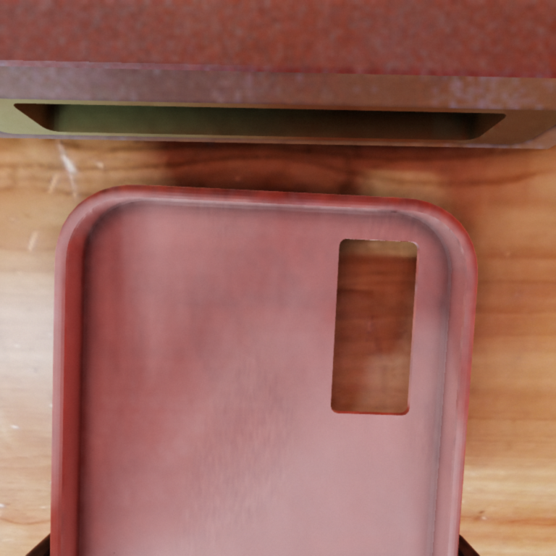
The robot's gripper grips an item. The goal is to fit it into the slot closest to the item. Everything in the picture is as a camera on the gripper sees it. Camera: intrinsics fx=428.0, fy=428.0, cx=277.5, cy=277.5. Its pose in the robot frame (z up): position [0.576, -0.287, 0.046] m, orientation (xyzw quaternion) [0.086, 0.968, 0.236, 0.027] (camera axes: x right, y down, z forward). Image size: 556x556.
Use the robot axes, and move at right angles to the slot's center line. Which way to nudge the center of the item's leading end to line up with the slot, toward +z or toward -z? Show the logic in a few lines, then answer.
Move to the right ≈ -2.1 mm, along [-0.98, 0.21, -0.03]
Move further from the camera ≈ -9.6 mm, along [0.13, 0.48, -0.87]
z: -2.1 × -0.03 + -9.6 × -0.87 = 8.4 mm
So: +z
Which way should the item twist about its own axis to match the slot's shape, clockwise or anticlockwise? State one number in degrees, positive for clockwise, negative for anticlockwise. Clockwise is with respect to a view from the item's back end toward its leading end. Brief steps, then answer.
Across its leading end, its midline runs from (107, 185) to (433, 202)
Matched to the slot, that would run from (108, 186) to (435, 201)
So it's rolled about 1° clockwise
So: -1
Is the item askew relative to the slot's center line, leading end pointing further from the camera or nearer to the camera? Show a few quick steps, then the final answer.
Leading end at (272, 194)
50 mm back along its center line: (260, 457)
If it were straight, that would be at (267, 468)
The difference has a component of 9.8 px further from the camera
At about 2.14 px/mm, that's 9.8 / 2.14 = 4.6 mm
Its back end leans asin(4.6 / 50) = 5° that way, so its leading end points nearer to the camera
So: Nearer
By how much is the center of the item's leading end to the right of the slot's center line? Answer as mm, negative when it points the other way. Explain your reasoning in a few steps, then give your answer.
Leading end at (272, 194), slot at (261, 123)
Gap along the axis ≈ 9.3 mm
Pushed straight in, it lands at (273, 144)
Its miss has a component of 11.8 px to the right
Scale that way ≈ 5.74 px/mm
Offset = 11.8 / 5.74 = 2.1 mm
So: +2.1
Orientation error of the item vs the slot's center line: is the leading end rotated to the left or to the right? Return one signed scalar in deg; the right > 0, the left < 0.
+1
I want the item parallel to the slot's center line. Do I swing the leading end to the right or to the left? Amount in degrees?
Left, 1°
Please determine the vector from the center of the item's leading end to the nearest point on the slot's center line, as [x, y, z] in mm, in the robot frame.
[0.8, -5.0, 8.4]
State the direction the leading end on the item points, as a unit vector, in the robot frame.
[-0.20, -0.89, -0.41]
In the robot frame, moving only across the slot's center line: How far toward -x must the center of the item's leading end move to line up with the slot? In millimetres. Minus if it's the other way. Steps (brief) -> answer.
Move to the right ≈ -2.1 mm, along [-0.98, 0.21, -0.03]
Move further from the camera ≈ -9.6 mm, along [0.13, 0.48, -0.87]
x: -2.1 × -0.98 + -9.6 × 0.13 = 0.8 mm
So: -0.8
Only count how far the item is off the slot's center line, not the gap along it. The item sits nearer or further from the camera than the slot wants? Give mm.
Further, 9.6 mm.
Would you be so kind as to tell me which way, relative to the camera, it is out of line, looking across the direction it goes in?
Away from the camera
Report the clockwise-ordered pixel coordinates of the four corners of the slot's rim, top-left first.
(8, 102), (510, 113), (474, 140), (49, 131)
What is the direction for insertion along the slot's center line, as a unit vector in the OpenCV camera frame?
[0.02, -1.00, 0.03]
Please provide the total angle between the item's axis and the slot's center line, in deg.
5°
